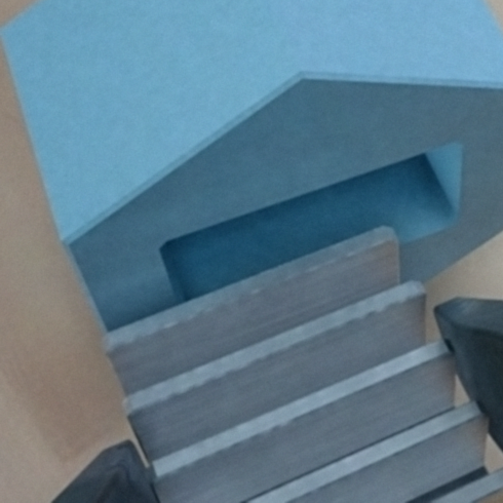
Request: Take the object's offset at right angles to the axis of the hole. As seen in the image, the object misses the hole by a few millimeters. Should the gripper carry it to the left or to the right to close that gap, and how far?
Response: To the right, 12 mm
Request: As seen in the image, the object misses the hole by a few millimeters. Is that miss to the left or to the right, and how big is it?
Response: To the left, 12 mm
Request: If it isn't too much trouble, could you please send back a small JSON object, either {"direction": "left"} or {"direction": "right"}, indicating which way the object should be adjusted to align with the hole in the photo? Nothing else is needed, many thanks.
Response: {"direction": "right"}
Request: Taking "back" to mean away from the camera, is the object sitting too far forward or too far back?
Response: too far back
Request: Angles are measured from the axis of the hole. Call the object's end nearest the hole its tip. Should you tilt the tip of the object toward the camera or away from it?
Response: toward
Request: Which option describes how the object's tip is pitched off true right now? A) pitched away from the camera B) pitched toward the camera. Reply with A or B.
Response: A
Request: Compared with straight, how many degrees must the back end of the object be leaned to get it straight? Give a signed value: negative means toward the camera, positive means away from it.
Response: +2°
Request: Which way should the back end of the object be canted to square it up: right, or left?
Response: It should be canted left.
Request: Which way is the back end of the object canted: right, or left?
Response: It's canted right.
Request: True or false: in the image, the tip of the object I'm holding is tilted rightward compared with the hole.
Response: False
